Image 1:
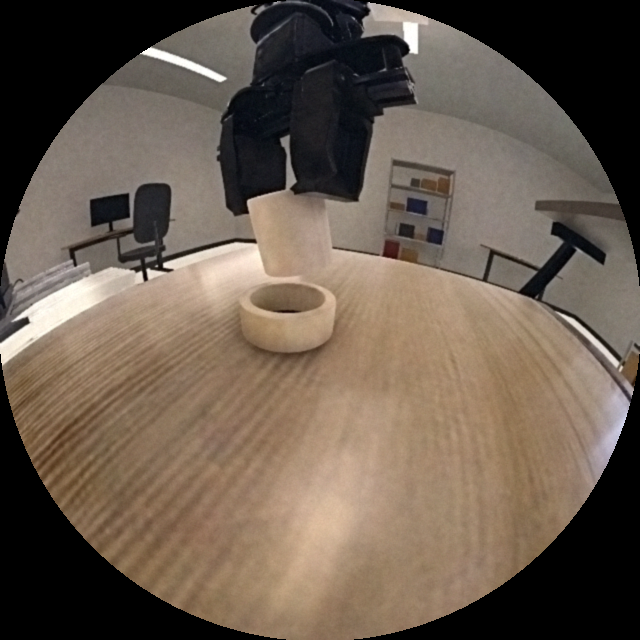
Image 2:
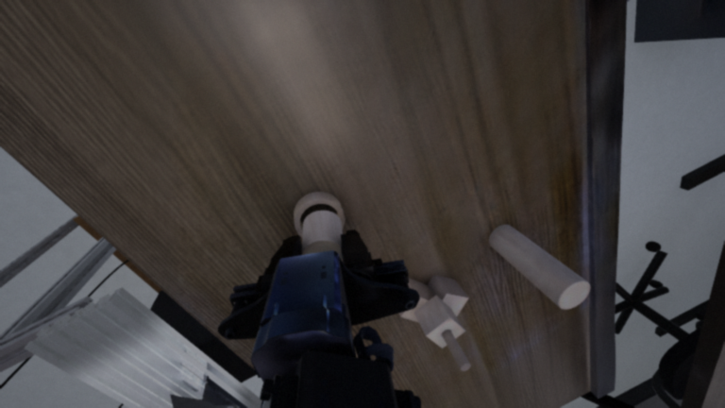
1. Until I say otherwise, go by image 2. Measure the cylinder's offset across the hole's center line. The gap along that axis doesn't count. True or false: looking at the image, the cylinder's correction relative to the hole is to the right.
False
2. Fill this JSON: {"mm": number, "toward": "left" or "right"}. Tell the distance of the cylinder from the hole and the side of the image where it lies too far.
{"mm": 1.2, "toward": "right"}
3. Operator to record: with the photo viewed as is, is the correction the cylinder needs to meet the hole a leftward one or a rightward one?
Leftward
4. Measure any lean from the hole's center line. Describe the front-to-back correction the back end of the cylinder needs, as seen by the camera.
Leaning toward the camera
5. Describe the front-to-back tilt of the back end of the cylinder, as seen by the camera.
Leaning away from the camera
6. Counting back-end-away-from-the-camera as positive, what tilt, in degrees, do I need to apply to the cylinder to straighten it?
-12 degrees
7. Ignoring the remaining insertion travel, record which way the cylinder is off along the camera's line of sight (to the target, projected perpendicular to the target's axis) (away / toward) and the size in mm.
Toward, 5.0 mm
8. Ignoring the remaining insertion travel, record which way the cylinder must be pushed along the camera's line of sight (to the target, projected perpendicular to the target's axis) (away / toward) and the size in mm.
Away, 5.0 mm
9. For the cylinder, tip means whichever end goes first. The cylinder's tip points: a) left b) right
b
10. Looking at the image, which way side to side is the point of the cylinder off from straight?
Right
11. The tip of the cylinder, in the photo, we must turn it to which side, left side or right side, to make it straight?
left
